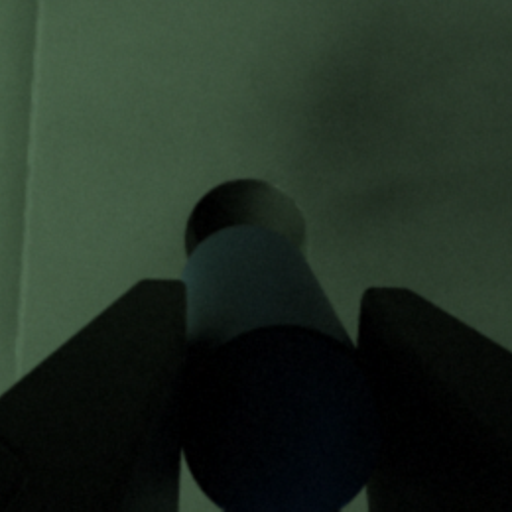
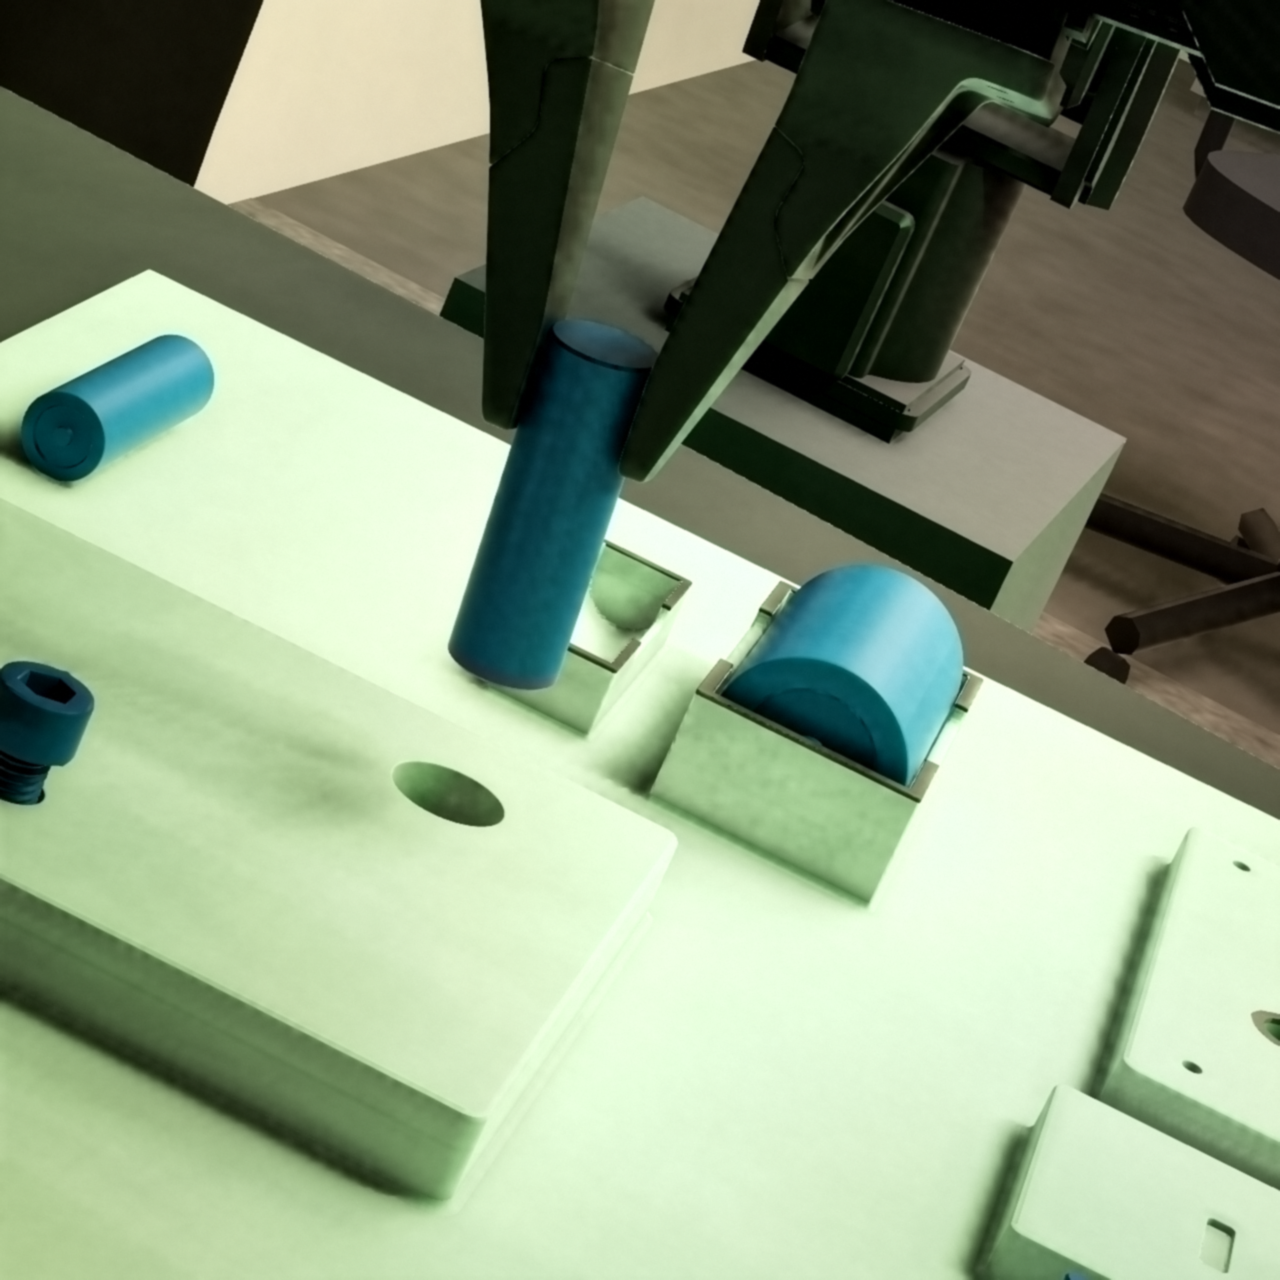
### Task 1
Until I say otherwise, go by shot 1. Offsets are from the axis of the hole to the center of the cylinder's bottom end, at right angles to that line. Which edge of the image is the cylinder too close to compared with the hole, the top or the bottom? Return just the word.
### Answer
bottom
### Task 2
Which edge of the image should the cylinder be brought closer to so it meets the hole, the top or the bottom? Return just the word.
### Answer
top
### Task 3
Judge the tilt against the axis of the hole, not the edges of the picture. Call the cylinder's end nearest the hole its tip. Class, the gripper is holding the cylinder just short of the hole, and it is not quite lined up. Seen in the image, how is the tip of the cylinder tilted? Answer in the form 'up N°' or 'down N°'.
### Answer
down 3°
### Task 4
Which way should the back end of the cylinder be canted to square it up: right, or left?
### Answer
It should be canted left.
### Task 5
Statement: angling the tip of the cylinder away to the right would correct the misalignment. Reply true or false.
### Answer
true
